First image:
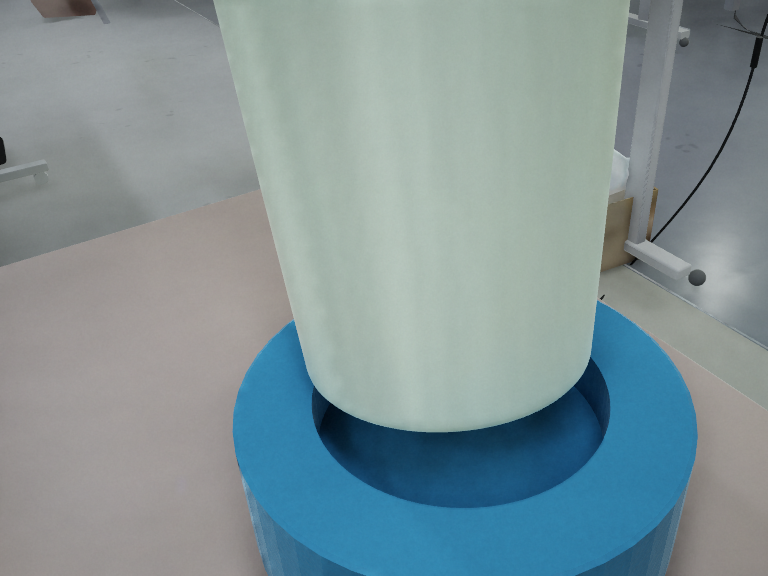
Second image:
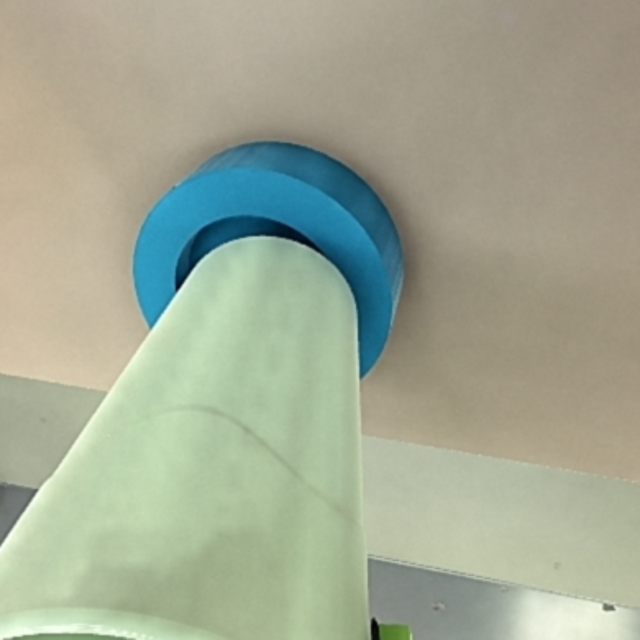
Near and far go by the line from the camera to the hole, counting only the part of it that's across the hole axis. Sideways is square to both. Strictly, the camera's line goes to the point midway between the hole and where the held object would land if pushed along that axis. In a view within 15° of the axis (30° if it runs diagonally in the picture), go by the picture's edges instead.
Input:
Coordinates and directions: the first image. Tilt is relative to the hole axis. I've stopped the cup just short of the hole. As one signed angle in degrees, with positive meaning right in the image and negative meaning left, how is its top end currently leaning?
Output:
-3.4°

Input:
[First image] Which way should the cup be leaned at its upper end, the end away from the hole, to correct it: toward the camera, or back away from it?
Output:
Toward the camera

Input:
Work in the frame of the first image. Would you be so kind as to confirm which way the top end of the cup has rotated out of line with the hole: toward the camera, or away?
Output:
Away

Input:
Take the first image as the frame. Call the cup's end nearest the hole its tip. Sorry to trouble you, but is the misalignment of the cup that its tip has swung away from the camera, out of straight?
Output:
No

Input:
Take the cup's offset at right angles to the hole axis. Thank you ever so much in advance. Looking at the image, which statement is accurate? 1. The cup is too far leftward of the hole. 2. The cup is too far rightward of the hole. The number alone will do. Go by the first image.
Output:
1

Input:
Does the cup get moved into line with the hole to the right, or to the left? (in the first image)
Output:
right

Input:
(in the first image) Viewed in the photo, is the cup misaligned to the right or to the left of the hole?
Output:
Left

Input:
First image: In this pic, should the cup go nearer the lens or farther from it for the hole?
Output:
Nearer

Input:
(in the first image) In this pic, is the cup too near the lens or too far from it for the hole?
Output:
Too far
